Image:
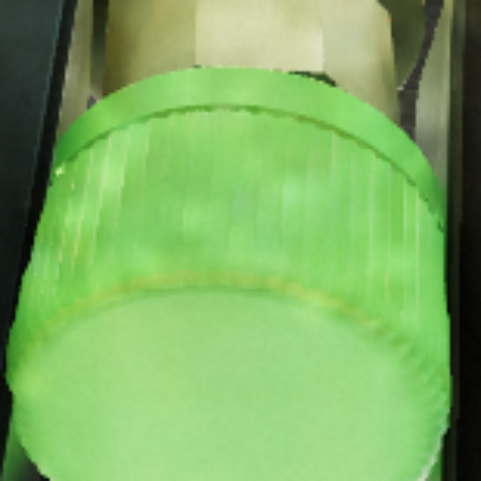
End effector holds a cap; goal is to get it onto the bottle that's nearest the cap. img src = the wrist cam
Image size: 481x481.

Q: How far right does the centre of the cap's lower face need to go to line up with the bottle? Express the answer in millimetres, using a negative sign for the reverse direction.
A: 0
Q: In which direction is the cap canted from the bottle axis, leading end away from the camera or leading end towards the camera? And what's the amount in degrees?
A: Away, 2°
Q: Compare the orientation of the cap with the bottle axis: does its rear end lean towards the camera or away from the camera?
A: Towards
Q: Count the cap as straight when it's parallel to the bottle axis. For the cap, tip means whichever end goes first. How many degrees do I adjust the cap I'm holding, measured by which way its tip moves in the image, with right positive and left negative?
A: -5°
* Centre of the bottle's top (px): (245, 176)
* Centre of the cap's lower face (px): (242, 215)
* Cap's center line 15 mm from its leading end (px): (224, 414)
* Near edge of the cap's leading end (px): (240, 64)
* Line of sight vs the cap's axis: 47°
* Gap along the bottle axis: 3 mm
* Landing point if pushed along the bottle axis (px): (241, 175)
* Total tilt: 5°
